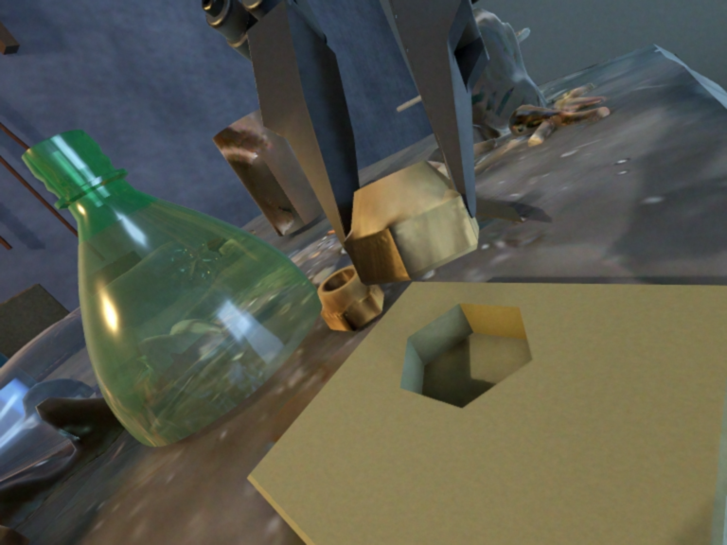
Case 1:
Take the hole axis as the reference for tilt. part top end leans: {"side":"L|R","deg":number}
{"side":"R","deg":4.7}
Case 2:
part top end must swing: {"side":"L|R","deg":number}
{"side":"L","deg":4.7}
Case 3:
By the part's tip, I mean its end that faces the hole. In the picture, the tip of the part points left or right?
left
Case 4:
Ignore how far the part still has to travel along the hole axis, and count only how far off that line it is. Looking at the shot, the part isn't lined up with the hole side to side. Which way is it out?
Right
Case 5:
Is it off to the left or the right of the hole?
right
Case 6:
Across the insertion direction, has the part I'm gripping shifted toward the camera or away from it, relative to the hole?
It has shifted away from the camera.
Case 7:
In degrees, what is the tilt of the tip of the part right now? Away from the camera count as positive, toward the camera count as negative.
-13.6°
